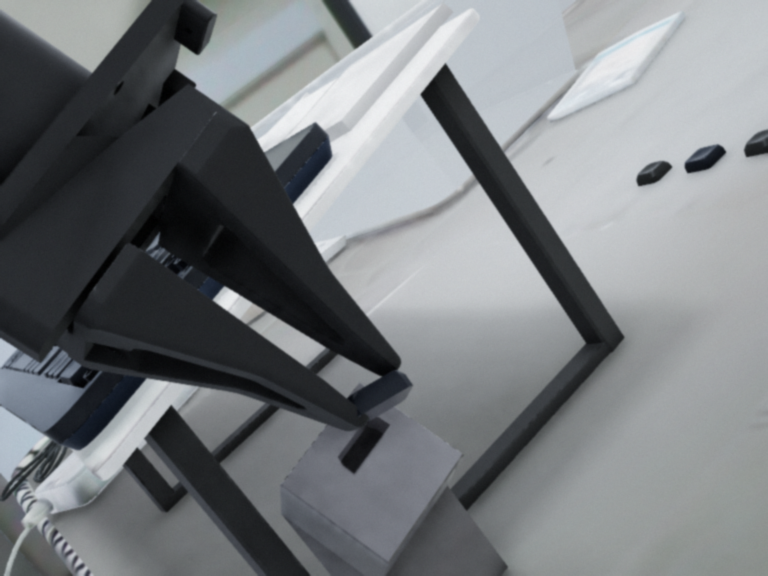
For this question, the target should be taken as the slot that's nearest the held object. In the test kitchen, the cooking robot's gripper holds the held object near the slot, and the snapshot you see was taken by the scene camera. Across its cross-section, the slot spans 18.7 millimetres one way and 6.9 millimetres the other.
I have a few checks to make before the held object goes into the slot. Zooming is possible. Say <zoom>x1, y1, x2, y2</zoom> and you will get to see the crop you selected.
<zoom>300, 360, 480, 540</zoom>
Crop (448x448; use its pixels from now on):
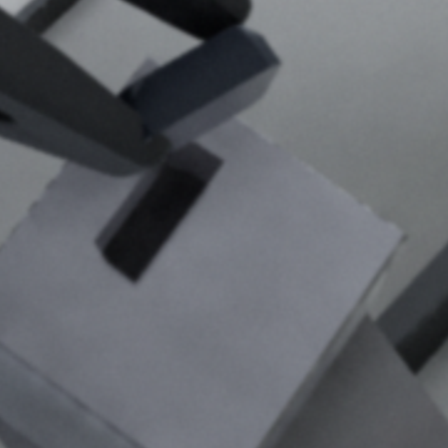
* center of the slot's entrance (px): (156, 205)
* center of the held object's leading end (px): (179, 117)
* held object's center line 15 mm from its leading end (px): (193, 84)
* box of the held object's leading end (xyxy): [111, 67, 255, 179]
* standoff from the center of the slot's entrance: 27 mm
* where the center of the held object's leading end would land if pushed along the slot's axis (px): (162, 191)

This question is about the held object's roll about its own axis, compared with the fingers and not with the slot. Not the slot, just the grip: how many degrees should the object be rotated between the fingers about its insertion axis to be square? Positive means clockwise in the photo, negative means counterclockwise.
-29°

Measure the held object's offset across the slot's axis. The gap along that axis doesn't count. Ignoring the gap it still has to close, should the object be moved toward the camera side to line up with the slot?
Yes

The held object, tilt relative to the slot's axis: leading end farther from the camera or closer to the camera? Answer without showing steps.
farther

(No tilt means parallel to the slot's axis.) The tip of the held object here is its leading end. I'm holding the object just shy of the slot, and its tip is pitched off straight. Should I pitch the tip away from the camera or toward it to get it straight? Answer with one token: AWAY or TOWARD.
TOWARD

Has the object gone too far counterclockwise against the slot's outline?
No

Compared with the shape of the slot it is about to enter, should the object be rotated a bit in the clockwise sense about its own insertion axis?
No
